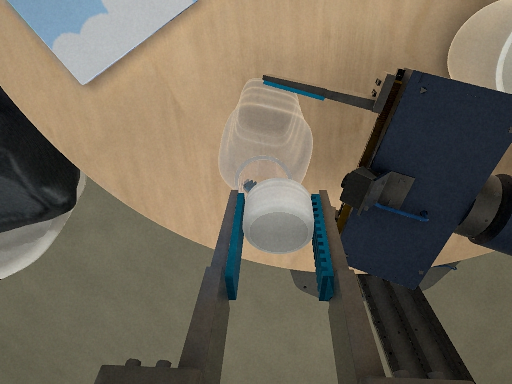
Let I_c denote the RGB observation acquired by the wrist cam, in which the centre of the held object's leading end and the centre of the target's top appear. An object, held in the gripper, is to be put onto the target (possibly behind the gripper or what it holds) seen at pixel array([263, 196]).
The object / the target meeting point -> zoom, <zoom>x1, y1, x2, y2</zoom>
<zoom>210, 140, 350, 280</zoom>
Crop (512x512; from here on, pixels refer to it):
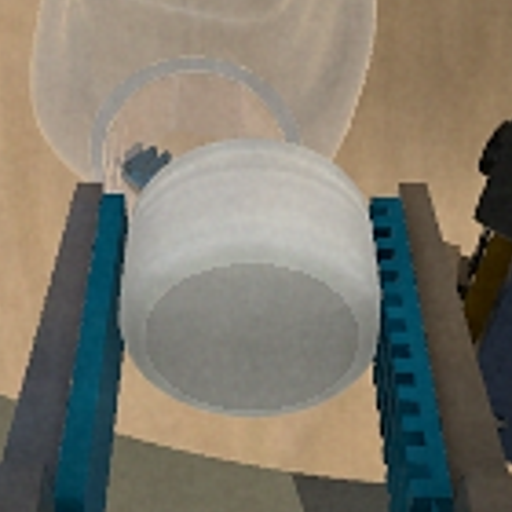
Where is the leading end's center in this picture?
(249, 224)
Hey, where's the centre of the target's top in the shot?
(194, 206)
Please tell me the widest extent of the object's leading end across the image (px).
232 px
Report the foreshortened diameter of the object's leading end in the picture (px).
174 px
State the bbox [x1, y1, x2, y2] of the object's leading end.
[134, 131, 366, 305]
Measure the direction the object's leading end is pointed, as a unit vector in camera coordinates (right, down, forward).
[0.05, -0.63, 0.77]
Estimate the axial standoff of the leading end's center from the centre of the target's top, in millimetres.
7.0 mm
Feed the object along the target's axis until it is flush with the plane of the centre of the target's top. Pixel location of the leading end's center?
(248, 199)
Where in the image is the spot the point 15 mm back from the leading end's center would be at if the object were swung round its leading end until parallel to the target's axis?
(252, 283)
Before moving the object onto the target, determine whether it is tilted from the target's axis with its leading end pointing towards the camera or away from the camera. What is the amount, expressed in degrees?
towards, 11 degrees
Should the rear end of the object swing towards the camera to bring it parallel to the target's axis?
yes
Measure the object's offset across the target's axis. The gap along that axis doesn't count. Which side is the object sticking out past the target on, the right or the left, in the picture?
right
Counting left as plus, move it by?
7.8 mm
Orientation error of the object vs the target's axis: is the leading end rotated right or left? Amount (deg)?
right, 1 degree
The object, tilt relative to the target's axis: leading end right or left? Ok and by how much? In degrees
right, 1 degree
